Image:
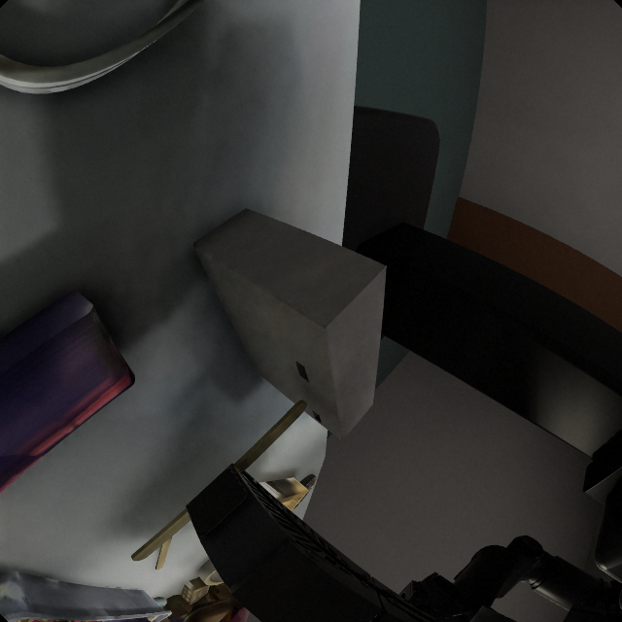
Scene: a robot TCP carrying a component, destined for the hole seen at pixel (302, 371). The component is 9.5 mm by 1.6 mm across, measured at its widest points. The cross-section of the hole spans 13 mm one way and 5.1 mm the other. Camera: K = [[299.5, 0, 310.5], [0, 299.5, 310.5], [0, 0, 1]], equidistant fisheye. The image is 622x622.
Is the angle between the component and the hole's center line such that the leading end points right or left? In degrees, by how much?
0°
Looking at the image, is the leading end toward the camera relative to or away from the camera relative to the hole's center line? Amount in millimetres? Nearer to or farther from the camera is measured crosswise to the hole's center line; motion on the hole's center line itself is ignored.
Away, 17.6 mm
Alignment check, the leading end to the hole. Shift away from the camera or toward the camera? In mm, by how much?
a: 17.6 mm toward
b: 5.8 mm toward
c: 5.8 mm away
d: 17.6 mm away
a
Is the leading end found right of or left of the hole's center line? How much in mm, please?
Right, 9.8 mm
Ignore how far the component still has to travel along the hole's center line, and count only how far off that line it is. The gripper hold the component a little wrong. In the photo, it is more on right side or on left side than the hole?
Right side
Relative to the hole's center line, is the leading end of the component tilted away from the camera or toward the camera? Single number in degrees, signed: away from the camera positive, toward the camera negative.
0
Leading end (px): (305,402)
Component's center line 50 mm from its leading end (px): (223,482)
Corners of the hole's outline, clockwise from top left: (294,359), (304,366), (309,382), (299,375)
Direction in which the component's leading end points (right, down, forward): [0.67, -0.62, 0.41]
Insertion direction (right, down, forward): [0.66, -0.62, 0.42]
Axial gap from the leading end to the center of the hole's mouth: 4.4 mm
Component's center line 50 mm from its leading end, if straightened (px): (224,483)
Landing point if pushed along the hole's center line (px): (312,395)
